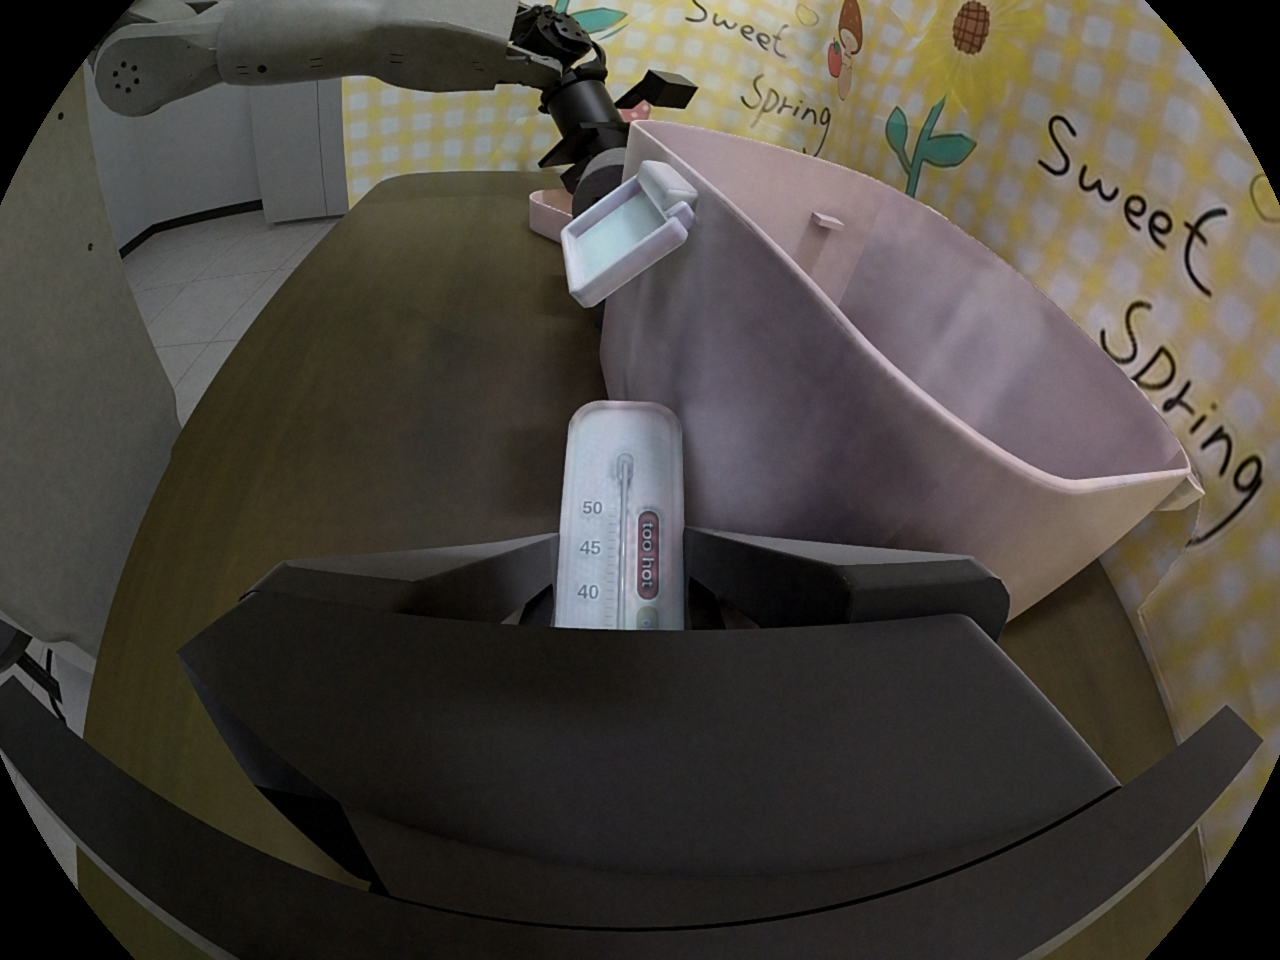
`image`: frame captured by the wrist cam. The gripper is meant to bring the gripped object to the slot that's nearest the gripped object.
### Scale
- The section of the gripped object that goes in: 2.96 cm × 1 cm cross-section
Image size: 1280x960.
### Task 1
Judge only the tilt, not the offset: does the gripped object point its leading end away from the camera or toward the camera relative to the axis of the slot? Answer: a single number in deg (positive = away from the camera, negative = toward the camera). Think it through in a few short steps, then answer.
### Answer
If it were straight, the gripped object would be seen about 41° from end-on
It's seen about 57° from end-on
Its tail end leans 57 - 41 = 16° away from the camera, so its leading end points toward the camera
Answer: -16
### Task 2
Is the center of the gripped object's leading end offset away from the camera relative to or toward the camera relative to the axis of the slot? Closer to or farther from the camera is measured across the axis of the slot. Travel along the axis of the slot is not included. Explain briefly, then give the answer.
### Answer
Leading end at (625,409), slot at (620,209)
Gap along the axis ≈ 155.1 mm
Pushed straight in, it lands at (630,224)
Its miss has a component of 14.5 px away from the camera
Scale that way ≈ 1.7 px/mm
Offset = 14.5 / 1.7 = 8.5 mm
Answer: Away
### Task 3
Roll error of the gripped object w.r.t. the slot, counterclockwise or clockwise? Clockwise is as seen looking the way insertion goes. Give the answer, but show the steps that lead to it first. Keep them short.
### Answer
Across its leading end, its midline runs from (586,408) to (665,410)
Matched to the slot, that would run from (586,405) to (665,413)
So it's rolled about 7° counterclockwise
Answer: Counterclockwise
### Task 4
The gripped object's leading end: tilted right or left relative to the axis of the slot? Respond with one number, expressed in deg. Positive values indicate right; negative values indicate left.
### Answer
0
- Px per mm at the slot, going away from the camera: 1.7
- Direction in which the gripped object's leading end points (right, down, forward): [0.01, -0.91, 0.42]
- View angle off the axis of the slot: 17°
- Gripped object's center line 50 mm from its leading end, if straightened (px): (623,568)
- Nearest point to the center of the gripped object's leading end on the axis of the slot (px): (604,383)
